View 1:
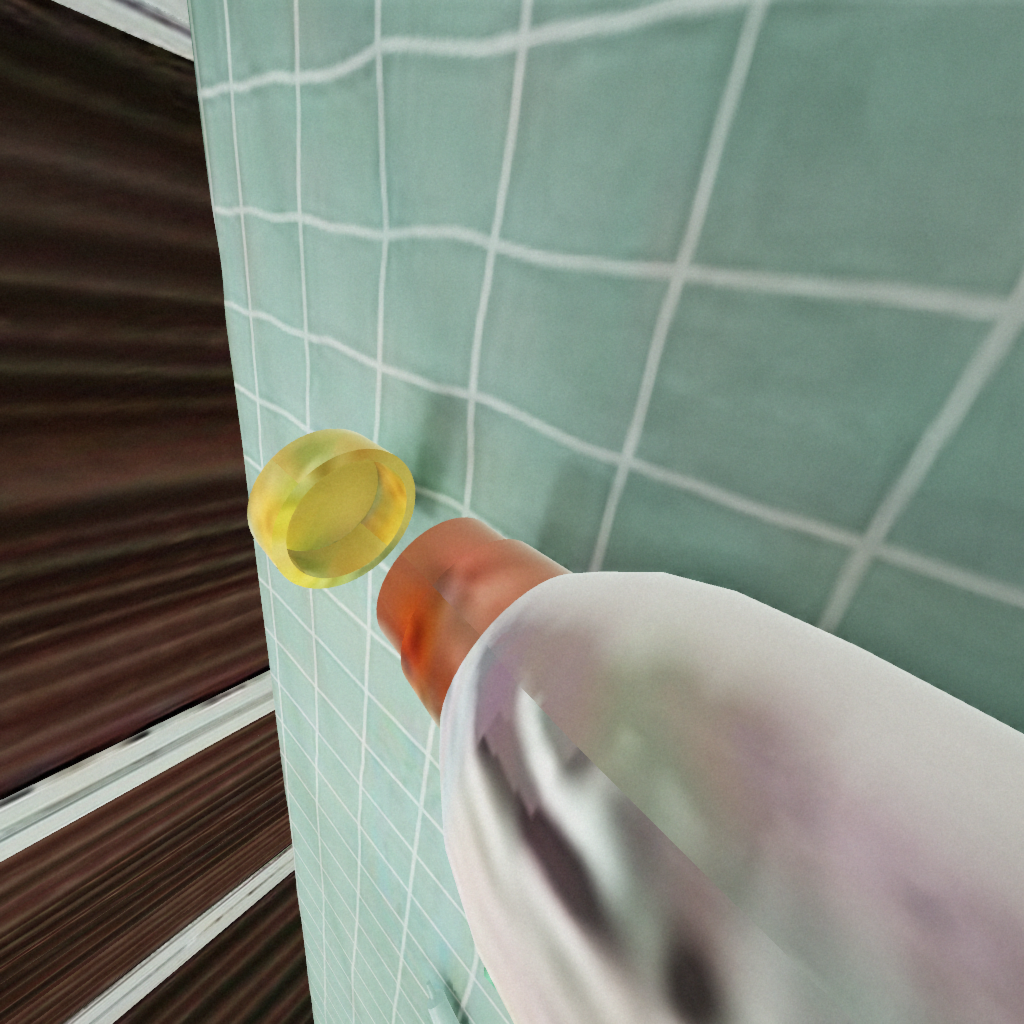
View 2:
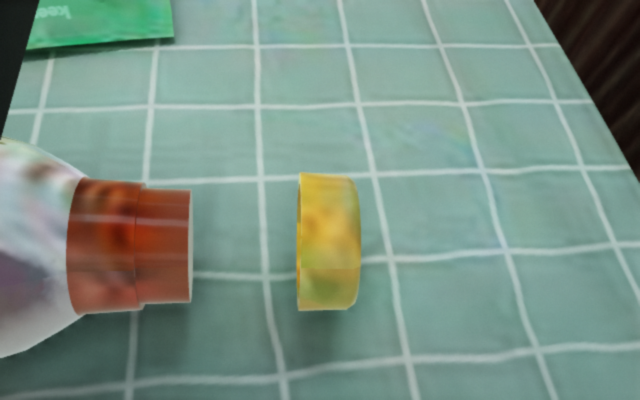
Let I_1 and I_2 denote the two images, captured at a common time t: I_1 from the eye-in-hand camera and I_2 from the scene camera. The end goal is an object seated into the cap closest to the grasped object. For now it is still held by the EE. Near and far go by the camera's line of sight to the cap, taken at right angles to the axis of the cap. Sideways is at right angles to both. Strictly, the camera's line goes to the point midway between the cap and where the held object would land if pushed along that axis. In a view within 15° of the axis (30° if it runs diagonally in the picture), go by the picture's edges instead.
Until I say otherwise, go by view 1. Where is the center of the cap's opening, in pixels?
[352, 521]

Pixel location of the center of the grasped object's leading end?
[442, 582]

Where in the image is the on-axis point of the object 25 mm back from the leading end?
[512, 646]

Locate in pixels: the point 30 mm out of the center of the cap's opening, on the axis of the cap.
[423, 581]

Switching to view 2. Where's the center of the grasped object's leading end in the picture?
[192, 245]

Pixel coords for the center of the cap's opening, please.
[299, 240]

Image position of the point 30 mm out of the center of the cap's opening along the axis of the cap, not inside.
[201, 240]

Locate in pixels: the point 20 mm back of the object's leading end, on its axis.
[122, 246]

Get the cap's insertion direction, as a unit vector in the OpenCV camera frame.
[1.00, 0.01, 0.09]

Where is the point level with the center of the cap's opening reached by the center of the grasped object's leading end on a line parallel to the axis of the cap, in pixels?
[298, 245]

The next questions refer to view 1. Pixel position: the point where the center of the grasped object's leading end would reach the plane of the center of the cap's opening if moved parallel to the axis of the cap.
[362, 517]

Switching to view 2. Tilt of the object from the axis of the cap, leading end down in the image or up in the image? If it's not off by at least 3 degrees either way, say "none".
none

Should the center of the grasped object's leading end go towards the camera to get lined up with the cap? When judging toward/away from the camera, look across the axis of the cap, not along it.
yes

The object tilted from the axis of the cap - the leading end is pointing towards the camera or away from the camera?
away

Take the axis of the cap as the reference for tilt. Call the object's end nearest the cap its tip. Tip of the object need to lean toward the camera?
Yes
